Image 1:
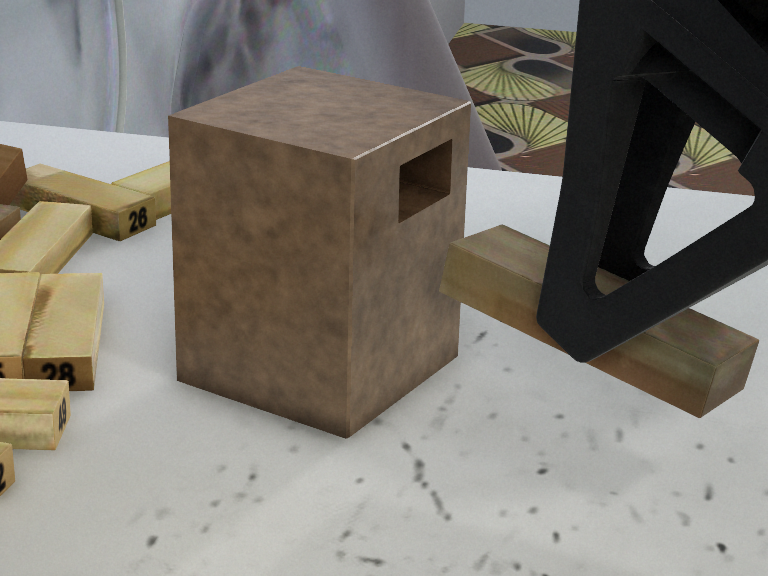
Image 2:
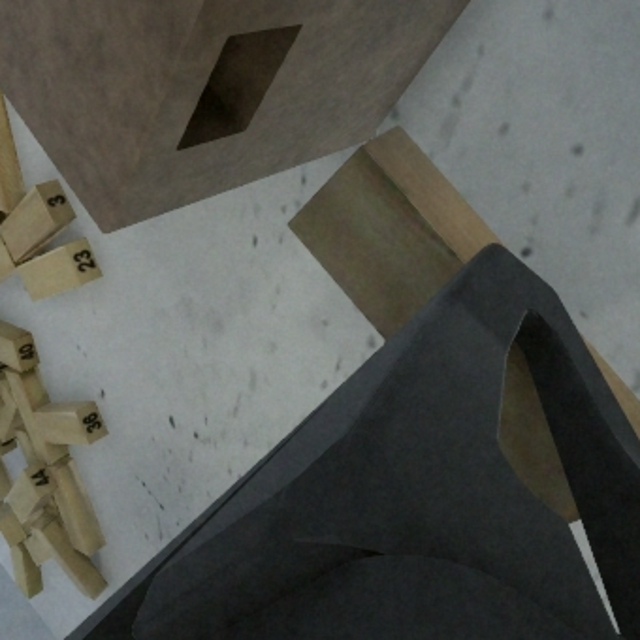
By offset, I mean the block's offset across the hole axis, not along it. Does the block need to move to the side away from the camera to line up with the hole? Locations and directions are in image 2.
No
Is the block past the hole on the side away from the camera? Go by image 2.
Yes
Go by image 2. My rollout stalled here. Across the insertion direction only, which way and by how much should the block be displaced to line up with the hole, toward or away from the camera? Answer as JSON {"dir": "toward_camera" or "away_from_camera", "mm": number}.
{"dir": "toward_camera", "mm": 14}
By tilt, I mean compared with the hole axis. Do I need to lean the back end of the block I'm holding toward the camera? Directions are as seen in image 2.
Yes.
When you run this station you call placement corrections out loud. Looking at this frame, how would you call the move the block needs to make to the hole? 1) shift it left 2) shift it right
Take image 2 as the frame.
1
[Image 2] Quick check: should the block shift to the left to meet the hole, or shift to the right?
It should shift to the left.
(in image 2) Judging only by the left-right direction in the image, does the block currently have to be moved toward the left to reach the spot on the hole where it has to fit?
Yes
